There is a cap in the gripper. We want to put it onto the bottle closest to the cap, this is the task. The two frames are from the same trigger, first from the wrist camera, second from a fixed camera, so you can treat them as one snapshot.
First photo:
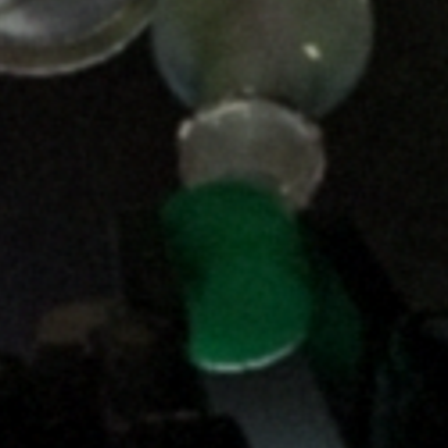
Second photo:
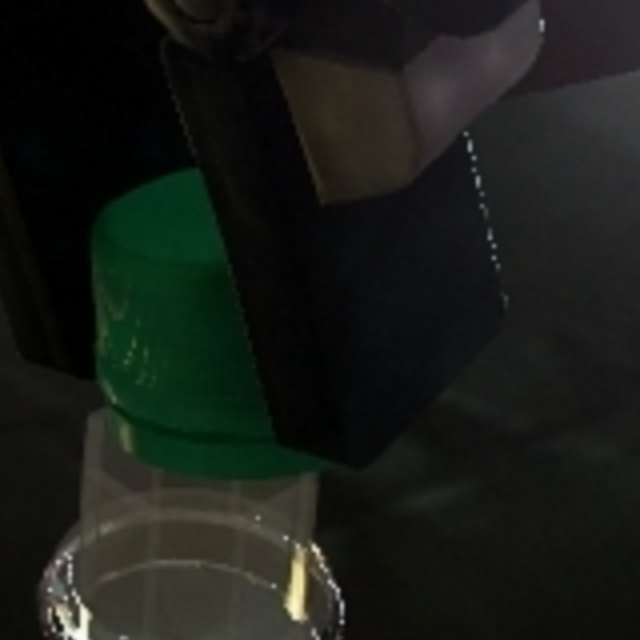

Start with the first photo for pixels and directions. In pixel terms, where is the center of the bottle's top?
(245, 211)
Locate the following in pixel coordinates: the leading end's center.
(220, 238)
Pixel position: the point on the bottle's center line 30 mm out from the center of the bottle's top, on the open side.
(235, 332)
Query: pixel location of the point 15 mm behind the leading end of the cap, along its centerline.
(233, 300)
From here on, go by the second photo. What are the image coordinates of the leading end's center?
(258, 412)
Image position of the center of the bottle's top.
(200, 450)
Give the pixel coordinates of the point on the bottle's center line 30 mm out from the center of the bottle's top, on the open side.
(222, 140)
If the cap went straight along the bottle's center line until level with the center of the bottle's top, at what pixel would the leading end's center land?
(255, 455)
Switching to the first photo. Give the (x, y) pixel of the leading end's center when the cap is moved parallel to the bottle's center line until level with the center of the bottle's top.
(221, 222)
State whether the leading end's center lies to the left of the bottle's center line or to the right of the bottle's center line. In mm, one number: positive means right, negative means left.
-3.7
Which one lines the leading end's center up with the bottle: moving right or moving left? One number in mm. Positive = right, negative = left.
3.7
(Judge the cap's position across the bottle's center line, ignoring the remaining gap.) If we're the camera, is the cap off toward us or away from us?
away from us
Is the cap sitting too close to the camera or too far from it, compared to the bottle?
Too far
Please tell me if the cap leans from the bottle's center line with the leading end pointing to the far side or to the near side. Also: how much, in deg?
near side, 2 degrees
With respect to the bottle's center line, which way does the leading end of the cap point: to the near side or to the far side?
near side
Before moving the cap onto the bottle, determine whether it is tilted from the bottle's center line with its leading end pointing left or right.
left
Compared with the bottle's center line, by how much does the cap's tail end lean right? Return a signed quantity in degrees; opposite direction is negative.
12
